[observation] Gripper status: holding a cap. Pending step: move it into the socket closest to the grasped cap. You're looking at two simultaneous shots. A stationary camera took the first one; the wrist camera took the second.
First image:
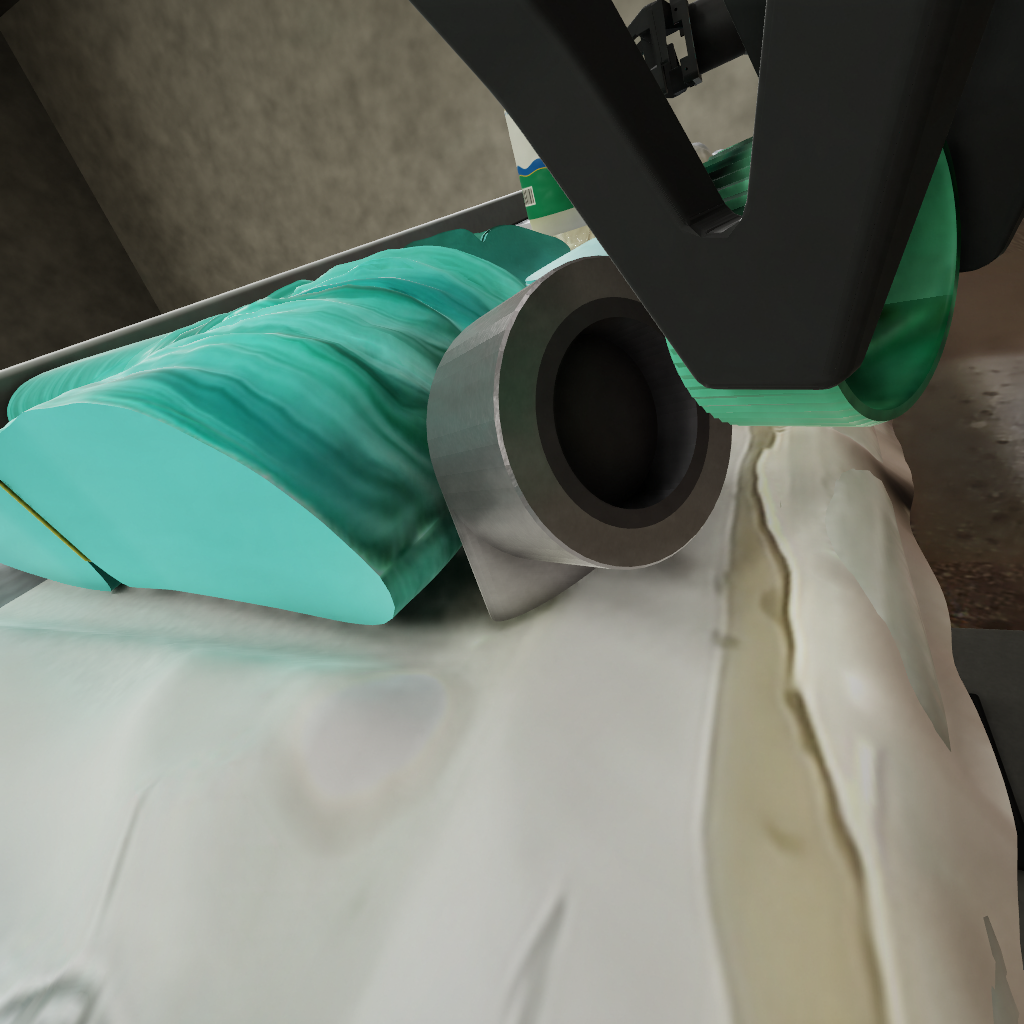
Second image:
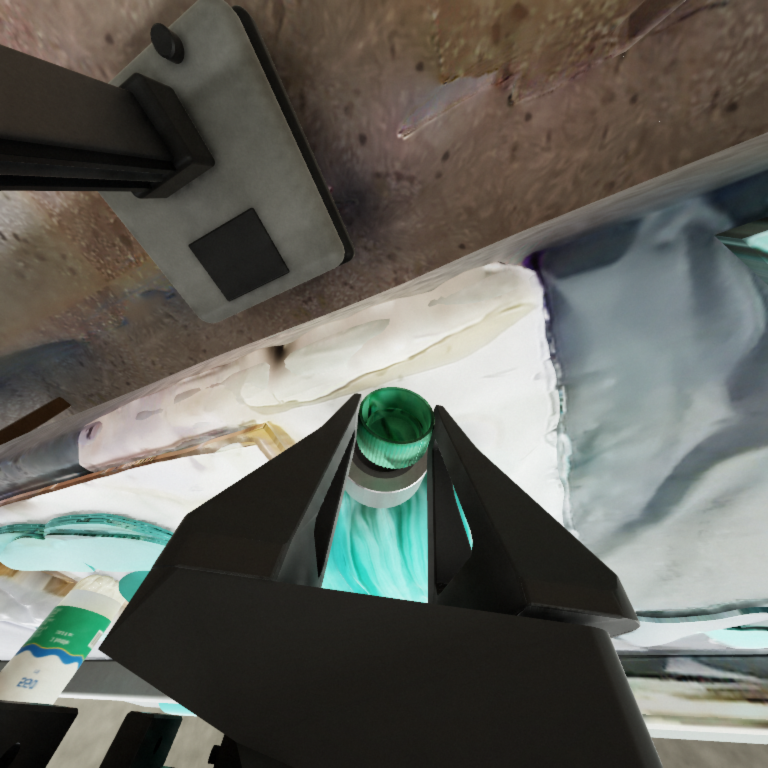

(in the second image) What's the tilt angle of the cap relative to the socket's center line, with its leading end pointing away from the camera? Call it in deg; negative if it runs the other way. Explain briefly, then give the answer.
If it were straight, the cap would be seen about 29° from end-on
It's seen about 38° from end-on
Its rear end leans 38 - 29 = 9° further from the camera, so its leading end points nearer to the camera
So: -9

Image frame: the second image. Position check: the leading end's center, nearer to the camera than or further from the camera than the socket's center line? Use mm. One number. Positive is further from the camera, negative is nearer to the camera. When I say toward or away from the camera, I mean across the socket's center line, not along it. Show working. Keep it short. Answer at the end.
The second image: leading end at (391, 438), socket at (384, 442)
The first image: leading end at (741, 295), socket at (631, 413)
Let g be the gap along the axis, d the offset away from the second image's camera, and s the offset to the right in the second image
s ≈ 3.3 mm
In the second image it looks 2.4 mm out along the axis: 0.46 g + 0.89 d - 0.02 s = 2.4
In the first image it looks 15.6 mm out along the axis: 0.69 g + 0.14 d - 0.71 s = 15.6
Solving: g = 28.4 mm, d = -11.9 mm
So: -11.9

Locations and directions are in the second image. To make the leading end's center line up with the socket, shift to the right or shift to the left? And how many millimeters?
Left, 3.3 mm
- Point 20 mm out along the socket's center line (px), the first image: (729, 391)
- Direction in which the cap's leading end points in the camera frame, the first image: [-0.56, -0.13, 0.82]
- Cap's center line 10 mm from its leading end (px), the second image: (394, 423)
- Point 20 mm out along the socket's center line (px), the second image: (387, 423)
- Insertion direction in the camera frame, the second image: [-0.08, 0.63, 0.78]
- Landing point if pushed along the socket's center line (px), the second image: (386, 464)
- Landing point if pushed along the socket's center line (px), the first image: (594, 353)

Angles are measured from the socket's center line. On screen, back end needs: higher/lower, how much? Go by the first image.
Higher, 9°

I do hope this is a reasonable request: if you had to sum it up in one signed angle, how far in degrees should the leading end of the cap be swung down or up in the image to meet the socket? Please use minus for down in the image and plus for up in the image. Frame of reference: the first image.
-9°
